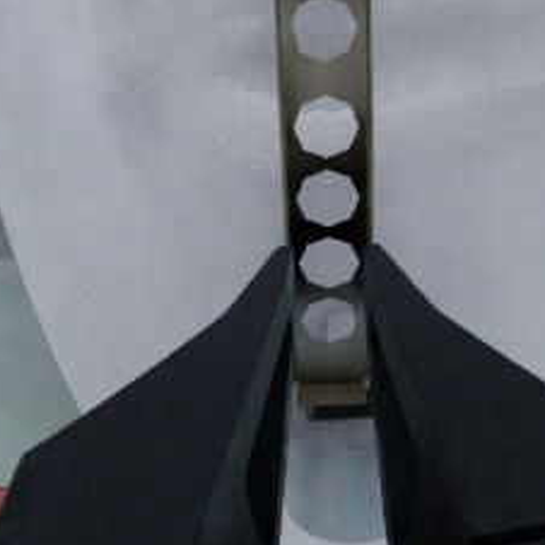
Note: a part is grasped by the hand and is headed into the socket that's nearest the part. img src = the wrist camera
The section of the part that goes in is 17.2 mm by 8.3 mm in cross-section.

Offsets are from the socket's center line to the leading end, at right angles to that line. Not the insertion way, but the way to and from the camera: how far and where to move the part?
3 mm farther from the camera
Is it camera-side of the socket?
Yes.
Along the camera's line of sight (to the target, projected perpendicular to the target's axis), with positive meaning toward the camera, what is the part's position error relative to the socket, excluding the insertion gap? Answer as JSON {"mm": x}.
{"mm": 3}
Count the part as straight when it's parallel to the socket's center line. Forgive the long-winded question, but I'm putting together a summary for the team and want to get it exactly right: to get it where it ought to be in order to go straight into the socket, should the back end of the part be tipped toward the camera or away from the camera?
Away
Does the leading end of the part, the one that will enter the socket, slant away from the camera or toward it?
away
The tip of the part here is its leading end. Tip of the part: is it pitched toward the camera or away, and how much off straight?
Away, 7°
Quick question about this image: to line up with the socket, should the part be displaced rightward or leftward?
It should be displaced rightward.
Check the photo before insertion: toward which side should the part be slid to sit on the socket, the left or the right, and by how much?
The right, 5 mm
